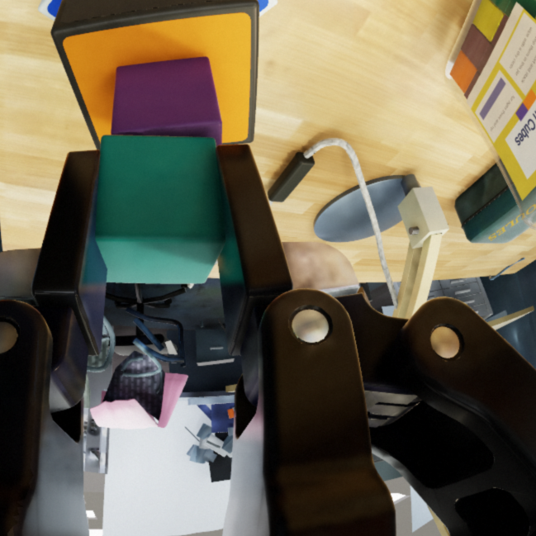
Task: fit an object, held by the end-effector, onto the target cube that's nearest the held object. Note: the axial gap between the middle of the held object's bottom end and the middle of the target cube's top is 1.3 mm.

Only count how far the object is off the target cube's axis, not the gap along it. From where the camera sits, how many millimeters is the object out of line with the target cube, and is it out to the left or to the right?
3.8 mm, to the left
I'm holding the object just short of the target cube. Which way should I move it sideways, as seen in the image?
Right.
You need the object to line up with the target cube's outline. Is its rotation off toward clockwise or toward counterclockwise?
It's off toward clockwise.
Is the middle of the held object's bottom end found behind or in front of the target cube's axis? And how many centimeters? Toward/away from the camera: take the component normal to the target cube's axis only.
behind, 0.02 cm
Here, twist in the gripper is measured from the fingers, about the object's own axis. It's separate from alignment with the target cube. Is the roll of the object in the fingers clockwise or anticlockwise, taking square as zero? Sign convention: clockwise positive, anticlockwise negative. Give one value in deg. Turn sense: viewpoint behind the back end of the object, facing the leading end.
5
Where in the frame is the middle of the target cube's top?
[171, 162]
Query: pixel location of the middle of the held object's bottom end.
[155, 168]
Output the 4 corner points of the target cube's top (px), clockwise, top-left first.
[109, 133], [223, 121], [221, 187], [129, 195]
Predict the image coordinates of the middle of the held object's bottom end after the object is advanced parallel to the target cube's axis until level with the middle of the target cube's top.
[155, 163]
